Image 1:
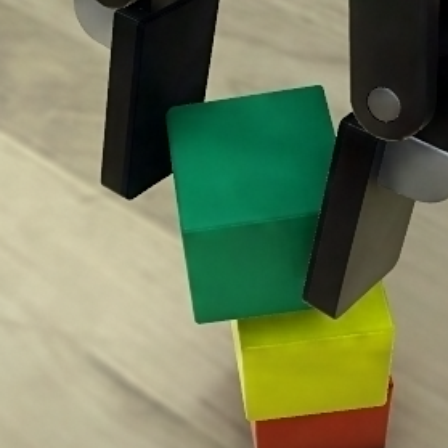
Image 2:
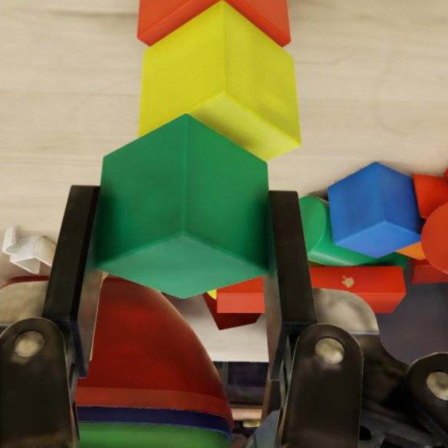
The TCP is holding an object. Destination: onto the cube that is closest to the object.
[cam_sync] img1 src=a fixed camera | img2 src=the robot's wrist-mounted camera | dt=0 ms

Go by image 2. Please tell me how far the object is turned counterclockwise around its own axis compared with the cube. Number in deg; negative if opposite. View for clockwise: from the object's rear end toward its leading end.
-0.2

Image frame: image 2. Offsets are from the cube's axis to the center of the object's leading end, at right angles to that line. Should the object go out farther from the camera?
No

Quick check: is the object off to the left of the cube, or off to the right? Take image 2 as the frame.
It's off to the left.

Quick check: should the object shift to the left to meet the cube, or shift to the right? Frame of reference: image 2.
It should shift to the right.
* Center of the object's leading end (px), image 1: (260, 253)
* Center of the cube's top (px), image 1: (304, 274)
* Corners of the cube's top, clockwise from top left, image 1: (220, 223), (363, 204), (397, 330), (240, 349)
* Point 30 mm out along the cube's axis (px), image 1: (304, 174)
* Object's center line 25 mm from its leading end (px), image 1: (255, 170)
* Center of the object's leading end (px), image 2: (185, 158)
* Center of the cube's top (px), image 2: (220, 144)
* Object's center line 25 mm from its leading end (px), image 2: (183, 253)
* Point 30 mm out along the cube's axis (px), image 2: (221, 257)
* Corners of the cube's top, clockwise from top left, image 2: (135, 140), (224, 92), (304, 147), (217, 184)
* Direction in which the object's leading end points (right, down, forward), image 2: [0.01, -0.86, 0.52]
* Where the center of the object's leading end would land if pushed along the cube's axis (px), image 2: (185, 148)
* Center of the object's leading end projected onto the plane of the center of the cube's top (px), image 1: (261, 262)
